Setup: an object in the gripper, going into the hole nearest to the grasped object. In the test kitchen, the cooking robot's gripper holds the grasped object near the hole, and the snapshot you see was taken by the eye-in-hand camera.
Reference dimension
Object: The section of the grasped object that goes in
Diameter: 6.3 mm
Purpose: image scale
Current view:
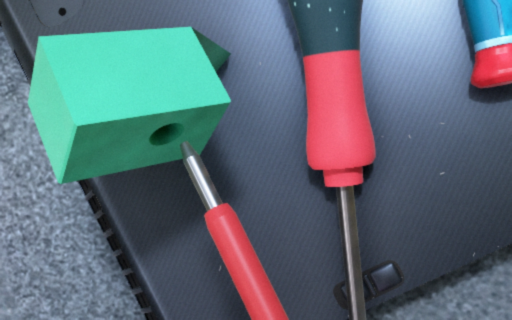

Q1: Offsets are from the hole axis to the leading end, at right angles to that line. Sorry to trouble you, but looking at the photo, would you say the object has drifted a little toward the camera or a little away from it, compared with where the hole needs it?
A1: toward
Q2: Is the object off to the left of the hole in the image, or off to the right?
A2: It's off to the right.
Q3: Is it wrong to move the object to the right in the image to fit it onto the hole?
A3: Yes
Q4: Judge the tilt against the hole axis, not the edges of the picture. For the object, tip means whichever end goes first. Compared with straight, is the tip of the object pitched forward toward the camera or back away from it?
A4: The tip is pitched forward toward the camera.
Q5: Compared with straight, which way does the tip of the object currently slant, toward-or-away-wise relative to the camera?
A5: Toward the camera
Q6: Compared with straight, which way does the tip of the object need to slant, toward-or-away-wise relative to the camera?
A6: Away from the camera
